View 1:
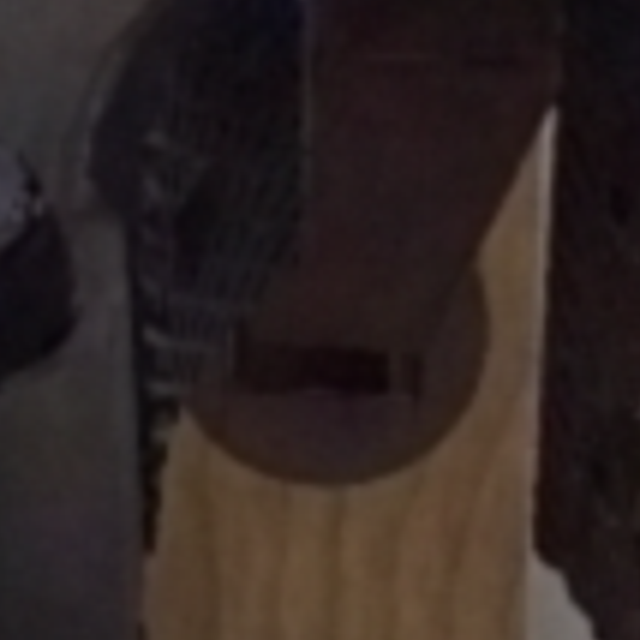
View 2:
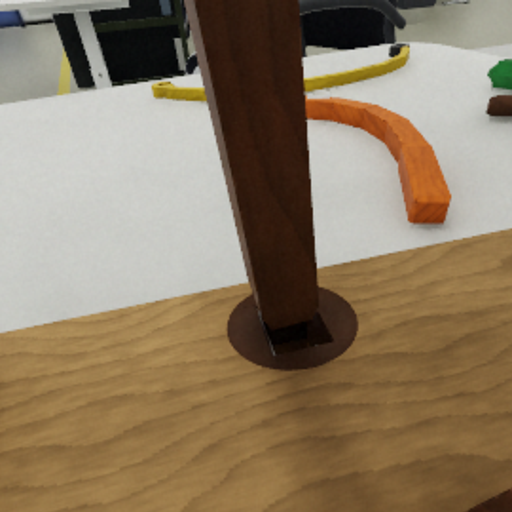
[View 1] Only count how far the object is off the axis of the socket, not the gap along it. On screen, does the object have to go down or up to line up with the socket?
Down
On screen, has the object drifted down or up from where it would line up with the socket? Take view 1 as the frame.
Up
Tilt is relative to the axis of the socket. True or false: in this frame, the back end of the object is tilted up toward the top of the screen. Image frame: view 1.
True
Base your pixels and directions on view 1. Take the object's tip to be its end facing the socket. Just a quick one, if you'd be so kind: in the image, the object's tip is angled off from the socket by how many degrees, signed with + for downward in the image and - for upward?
+4°
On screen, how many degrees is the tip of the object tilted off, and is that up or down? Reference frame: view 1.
4°, down
